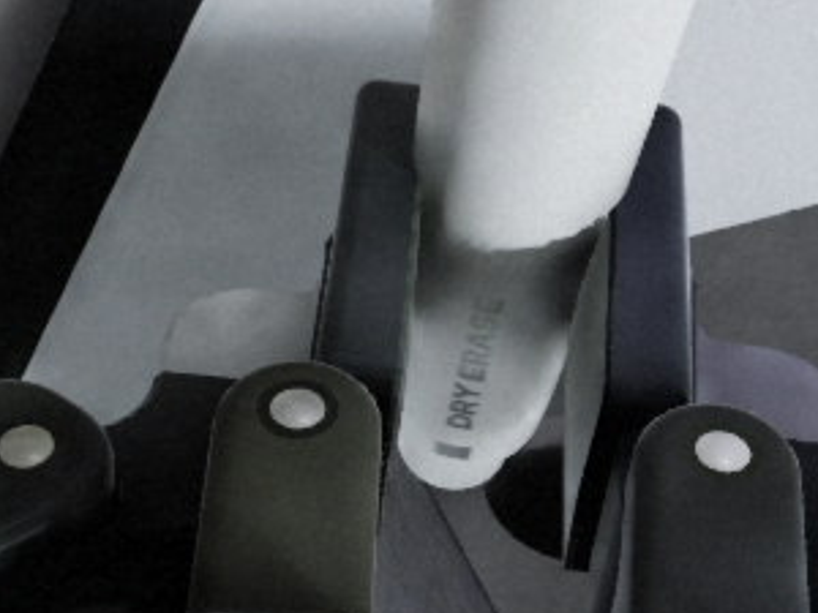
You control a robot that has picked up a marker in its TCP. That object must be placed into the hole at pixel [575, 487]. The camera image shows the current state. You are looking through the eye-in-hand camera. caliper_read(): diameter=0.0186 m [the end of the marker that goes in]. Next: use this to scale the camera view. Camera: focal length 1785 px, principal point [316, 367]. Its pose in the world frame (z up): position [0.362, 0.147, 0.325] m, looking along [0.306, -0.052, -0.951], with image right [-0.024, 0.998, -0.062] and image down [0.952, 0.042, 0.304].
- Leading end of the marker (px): [452, 439]
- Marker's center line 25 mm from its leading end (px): [473, 351]
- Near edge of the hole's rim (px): [561, 560]
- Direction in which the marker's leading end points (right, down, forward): [-0.02, 0.41, 0.91]
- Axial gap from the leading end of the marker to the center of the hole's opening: 2.2 mm
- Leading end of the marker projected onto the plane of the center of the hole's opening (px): [450, 451]
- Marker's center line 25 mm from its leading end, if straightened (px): [479, 294]

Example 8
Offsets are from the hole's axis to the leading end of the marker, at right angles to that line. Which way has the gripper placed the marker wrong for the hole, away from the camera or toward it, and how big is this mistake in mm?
Away from the camera, 1.0 mm.

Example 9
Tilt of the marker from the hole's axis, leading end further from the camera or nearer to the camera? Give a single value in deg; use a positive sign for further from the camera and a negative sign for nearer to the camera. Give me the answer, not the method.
+17

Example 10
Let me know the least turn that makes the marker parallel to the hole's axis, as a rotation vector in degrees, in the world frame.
[-2, -17, 0]

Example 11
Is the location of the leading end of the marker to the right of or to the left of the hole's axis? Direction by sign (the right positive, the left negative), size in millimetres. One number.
-15.3

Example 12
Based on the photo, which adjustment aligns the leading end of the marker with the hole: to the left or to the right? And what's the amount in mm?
15.3 mm right

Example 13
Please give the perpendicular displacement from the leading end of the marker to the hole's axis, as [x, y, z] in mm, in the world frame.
[2.8, 14.8, 2.7]

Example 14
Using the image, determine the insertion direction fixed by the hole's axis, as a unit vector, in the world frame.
[0.86, -0.07, -0.51]
